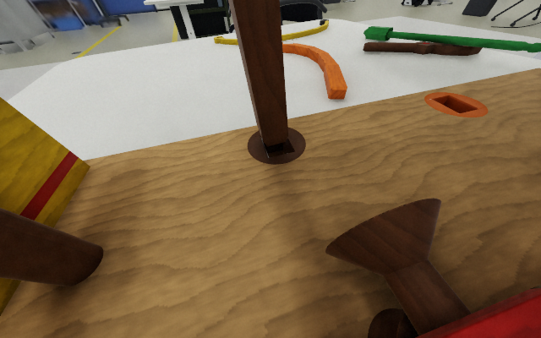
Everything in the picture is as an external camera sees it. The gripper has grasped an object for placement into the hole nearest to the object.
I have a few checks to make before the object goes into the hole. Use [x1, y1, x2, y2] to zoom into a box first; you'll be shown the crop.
[170, 0, 370, 200]
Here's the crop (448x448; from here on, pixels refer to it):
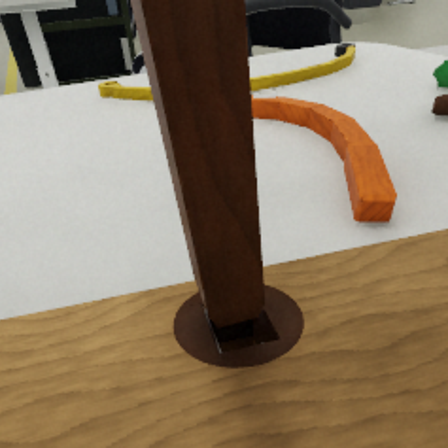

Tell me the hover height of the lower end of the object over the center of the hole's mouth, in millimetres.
4.0

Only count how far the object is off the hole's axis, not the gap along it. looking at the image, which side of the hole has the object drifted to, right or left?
left

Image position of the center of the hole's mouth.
x=237, y=320

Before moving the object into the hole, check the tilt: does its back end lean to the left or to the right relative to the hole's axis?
Left

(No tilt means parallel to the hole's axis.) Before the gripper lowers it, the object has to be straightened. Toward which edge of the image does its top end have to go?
Right

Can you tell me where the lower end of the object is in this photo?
x=229, y=304

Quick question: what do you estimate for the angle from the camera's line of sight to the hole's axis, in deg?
50

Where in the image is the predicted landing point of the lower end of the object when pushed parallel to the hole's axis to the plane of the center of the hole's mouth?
x=230, y=319

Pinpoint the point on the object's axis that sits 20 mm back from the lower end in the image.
x=215, y=209

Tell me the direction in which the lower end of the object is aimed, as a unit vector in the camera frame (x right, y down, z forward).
[0.13, 0.65, 0.75]
